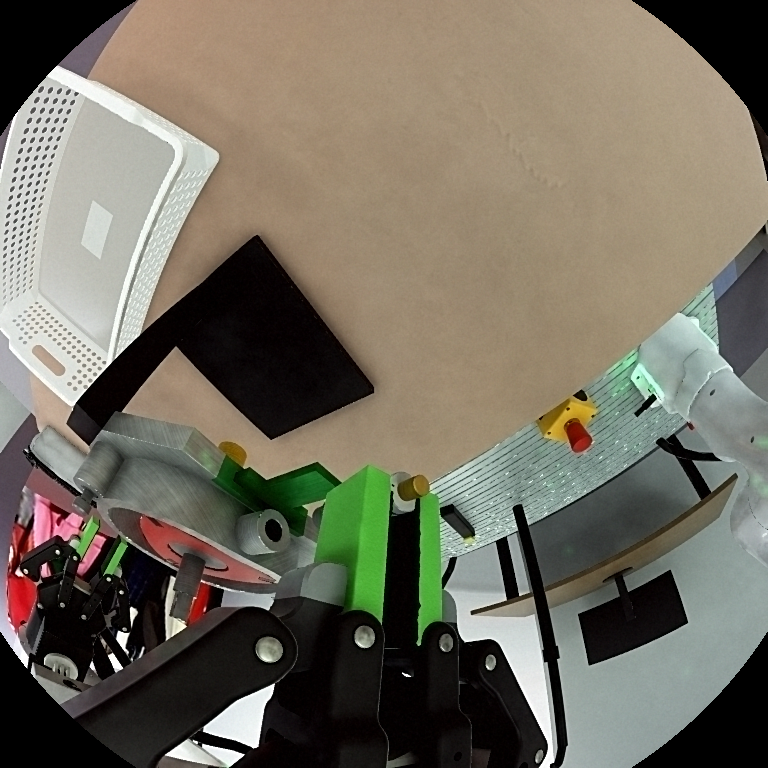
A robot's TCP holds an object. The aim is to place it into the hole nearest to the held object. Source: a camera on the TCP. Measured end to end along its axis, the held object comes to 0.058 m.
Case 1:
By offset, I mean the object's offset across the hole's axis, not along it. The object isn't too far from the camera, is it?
Yes, it is.
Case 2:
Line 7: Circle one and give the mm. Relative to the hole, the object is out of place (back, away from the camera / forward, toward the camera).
Back, away from the camera, 2.1 mm
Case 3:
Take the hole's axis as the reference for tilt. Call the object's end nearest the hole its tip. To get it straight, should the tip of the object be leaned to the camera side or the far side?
Lean it 25° to the camera side.
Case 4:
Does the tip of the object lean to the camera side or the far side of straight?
It leans to the far side, by 25°.
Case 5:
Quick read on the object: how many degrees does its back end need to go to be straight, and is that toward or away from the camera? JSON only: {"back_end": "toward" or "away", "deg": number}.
{"back_end": "away", "deg": 25}
